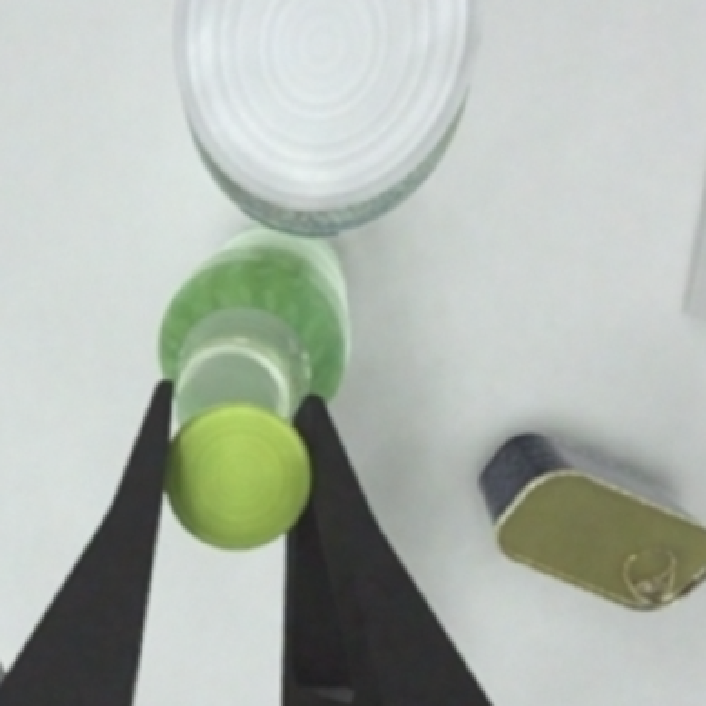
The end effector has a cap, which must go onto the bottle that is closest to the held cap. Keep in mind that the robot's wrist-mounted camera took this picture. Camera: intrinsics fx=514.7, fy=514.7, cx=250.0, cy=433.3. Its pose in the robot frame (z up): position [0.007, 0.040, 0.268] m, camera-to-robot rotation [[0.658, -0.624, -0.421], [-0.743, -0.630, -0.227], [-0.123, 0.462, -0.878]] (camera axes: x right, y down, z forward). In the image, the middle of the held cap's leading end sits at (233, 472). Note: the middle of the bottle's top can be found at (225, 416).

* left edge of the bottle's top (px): (175, 399)
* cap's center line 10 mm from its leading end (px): (239, 476)
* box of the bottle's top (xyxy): [174, 367, 275, 460]
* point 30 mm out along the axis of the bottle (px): (200, 482)
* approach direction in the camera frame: [0.12, -0.46, 0.88]
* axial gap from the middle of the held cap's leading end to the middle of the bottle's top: 0.0191 m
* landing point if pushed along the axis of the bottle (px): (244, 432)
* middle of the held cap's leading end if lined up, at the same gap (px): (210, 454)
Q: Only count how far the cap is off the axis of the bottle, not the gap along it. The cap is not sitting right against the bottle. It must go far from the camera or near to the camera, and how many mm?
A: Near to the camera, by 2.5 mm.
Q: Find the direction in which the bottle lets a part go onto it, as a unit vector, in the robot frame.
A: [0.00, 0.00, -1.00]
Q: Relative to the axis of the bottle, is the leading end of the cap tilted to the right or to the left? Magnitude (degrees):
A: 6 deg left
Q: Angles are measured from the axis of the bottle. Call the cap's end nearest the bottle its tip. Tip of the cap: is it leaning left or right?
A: Left.
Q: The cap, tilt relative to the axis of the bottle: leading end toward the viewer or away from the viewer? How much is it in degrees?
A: 31 deg away
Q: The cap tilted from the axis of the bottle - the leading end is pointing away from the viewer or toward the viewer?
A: away
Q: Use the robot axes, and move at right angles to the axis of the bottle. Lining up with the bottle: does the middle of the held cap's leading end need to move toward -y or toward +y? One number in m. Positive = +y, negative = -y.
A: 0.0064
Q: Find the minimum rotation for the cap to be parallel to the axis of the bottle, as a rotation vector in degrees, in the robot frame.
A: [7, -30, 0]
